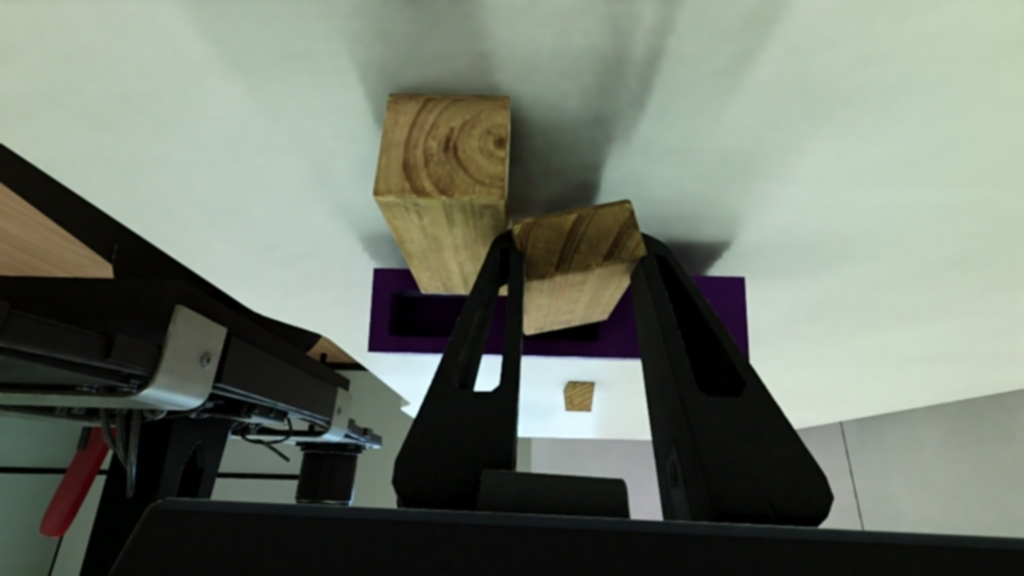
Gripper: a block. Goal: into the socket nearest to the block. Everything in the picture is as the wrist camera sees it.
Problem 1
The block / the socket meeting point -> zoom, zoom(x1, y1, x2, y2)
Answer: zoom(440, 200, 610, 370)
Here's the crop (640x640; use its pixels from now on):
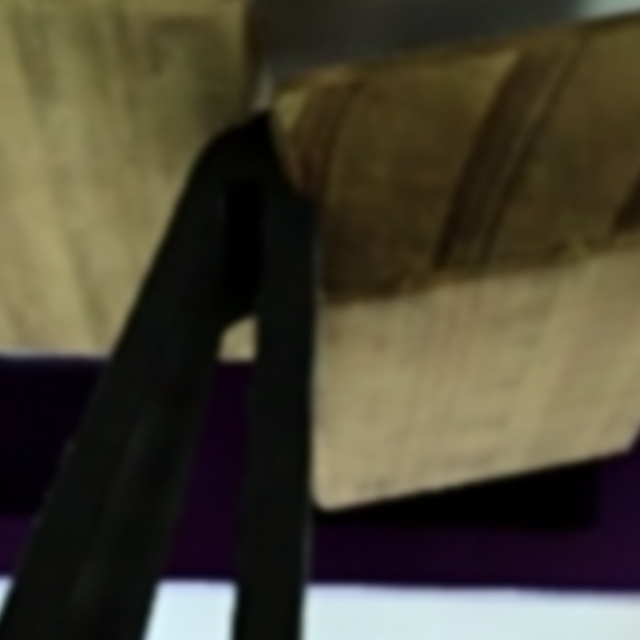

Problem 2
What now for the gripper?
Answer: Tilt the block's tail end 8.3° down in the image, pivoting on its leading end. Twist it 12.5° clockwise, as seen from its tail end. Shift the block 1.1 mm left and 2.9 mm down in the image. Then slide it straight in.

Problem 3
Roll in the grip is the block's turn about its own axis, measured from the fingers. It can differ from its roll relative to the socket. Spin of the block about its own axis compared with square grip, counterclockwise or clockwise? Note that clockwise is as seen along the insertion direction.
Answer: Counterclockwise
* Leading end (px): x=455, y=401
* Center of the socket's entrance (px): x=438, y=439
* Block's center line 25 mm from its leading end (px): x=477, y=317
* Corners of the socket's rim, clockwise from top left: x=281, y=349, x=597, y=356, x=598, y=530, x=277, y=522
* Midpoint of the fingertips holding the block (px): x=518, y=185
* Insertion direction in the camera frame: [0.00, 0.17, 0.99]
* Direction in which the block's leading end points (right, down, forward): [0.02, 0.31, 0.95]
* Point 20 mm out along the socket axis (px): x=459, y=413
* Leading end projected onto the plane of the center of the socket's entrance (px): x=450, y=408
